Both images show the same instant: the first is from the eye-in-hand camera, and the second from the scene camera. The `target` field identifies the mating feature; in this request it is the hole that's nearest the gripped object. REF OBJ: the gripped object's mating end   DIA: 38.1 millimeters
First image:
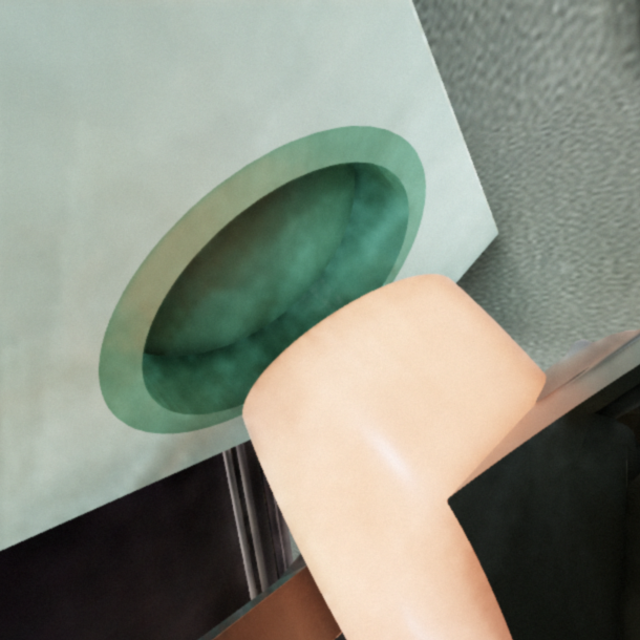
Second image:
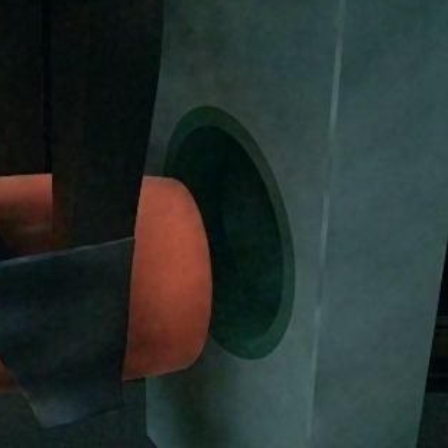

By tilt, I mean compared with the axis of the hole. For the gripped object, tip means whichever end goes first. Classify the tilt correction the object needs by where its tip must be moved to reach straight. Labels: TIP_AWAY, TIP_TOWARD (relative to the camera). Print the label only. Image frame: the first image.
TIP_TOWARD
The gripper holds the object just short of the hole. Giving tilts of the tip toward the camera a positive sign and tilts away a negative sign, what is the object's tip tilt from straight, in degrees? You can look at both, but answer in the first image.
-3.0°
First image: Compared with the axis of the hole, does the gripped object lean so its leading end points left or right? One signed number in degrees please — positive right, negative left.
10.1
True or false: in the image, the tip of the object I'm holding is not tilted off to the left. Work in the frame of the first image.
True
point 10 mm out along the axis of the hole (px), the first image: (352, 356)
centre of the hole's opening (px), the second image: (221, 235)
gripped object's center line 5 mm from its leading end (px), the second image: (151, 275)
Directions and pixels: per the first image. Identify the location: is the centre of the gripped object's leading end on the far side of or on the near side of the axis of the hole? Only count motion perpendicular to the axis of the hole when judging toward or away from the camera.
far side
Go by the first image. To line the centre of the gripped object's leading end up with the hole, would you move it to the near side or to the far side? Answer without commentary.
near side
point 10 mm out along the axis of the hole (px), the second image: (174, 246)
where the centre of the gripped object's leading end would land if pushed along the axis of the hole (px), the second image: (213, 264)
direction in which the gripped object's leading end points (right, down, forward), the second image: [0.92, -0.06, 0.39]
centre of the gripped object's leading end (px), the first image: (356, 356)
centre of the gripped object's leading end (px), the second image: (176, 273)
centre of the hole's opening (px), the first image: (303, 306)
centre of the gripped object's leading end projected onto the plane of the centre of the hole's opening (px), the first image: (320, 320)
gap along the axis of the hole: 0.008 m
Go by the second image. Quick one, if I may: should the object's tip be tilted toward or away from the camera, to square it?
Away
